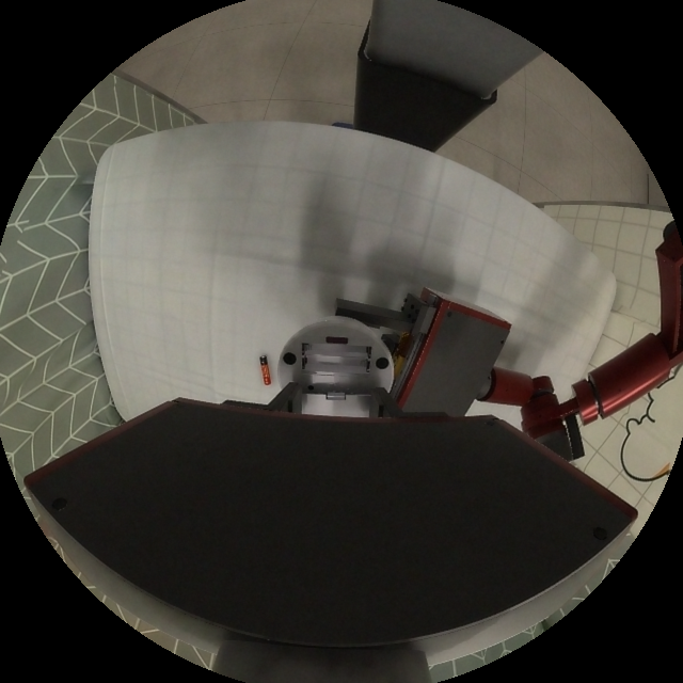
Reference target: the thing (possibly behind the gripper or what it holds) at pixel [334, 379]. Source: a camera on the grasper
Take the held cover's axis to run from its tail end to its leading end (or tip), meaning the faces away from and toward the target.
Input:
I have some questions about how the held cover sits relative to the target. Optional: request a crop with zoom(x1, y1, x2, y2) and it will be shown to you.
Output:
zoom(260, 270, 470, 480)
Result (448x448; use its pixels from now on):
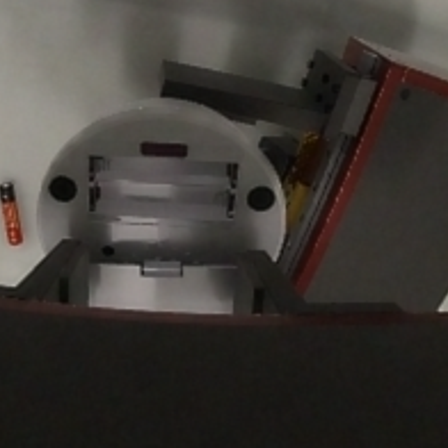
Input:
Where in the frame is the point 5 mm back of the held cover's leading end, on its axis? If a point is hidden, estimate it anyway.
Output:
[162, 270]
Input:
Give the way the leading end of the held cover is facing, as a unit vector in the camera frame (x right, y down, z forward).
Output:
[0.02, -0.31, 0.95]
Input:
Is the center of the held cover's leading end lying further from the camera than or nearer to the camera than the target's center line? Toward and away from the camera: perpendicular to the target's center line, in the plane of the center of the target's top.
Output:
further
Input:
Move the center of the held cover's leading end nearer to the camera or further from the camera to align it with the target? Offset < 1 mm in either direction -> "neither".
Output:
nearer
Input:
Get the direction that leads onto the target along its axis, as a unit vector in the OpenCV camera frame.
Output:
[0.02, -0.41, 0.91]
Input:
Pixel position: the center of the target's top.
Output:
[159, 232]
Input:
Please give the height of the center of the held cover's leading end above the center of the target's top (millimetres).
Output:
4.8
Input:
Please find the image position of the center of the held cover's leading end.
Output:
[162, 263]
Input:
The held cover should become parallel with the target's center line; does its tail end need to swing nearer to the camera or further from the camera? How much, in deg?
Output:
Hard to tell from this view: probably between 1° nearer and 27° further. I'd look again from closer, or from another side.
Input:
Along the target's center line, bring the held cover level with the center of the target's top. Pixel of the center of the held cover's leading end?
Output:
[163, 255]
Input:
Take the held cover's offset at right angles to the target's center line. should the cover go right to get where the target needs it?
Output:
no
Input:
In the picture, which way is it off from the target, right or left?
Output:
right
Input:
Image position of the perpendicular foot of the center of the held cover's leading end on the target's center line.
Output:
[159, 240]
